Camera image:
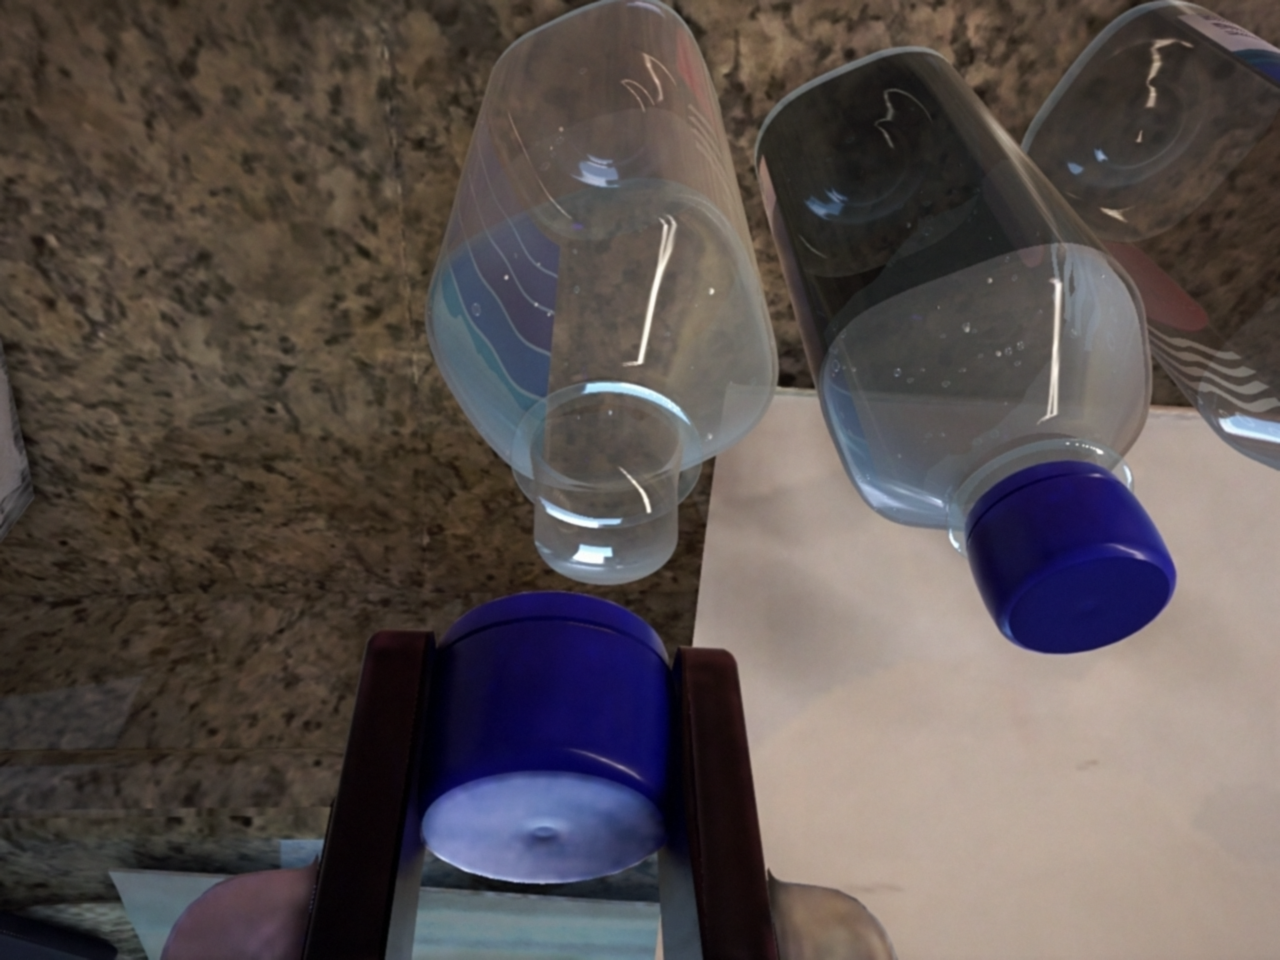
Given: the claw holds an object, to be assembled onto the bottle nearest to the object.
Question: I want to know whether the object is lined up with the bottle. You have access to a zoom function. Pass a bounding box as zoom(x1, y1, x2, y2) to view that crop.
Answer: zoom(200, 170, 990, 960)
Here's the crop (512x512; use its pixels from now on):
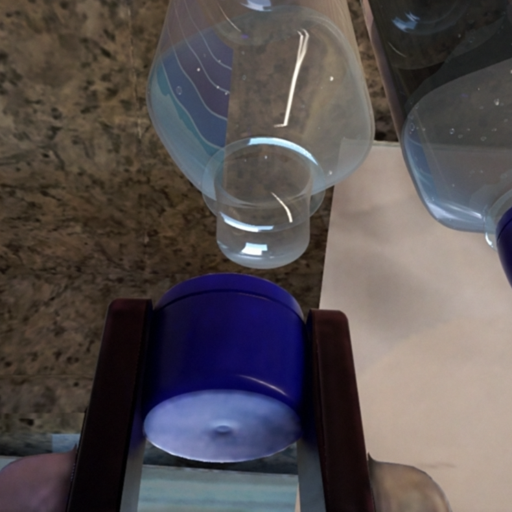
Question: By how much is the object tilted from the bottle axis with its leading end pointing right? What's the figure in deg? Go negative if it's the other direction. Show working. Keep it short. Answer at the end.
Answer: Leading end at x=228, y=318
20 mm back along its center line: x=223, y=418
If it were straight, that would be at x=222, y=419
The difference has a component of 1.0 px right
At about 6.06 px/mm, that's 1.0 / 6.06 = 0.2 mm
Its tail end leans asin(0.2 / 20) = 1° that way, so its leading end points left
Final answer: -1
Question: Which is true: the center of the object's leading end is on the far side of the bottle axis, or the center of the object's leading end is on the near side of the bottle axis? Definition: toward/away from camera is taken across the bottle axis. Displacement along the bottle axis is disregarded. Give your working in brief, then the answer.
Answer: Leading end at x=228, y=318, bottle at x=263, y=238
Gap along the axis ≈ 30.8 mm
Pushed straight on, it lands at x=235, y=207
Its miss has a component of 30.2 px to the near side
Scale that way ≈ 2.98 px/mm
Offset = 30.2 / 2.98 = 10.1 mm
Final answer: near side
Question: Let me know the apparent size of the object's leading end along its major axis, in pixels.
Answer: 150
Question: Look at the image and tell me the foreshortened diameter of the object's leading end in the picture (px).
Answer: 89
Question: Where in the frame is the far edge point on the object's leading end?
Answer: x=228, y=359
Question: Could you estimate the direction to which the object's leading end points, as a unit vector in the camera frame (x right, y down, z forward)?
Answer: [-0.03, -0.68, 0.73]
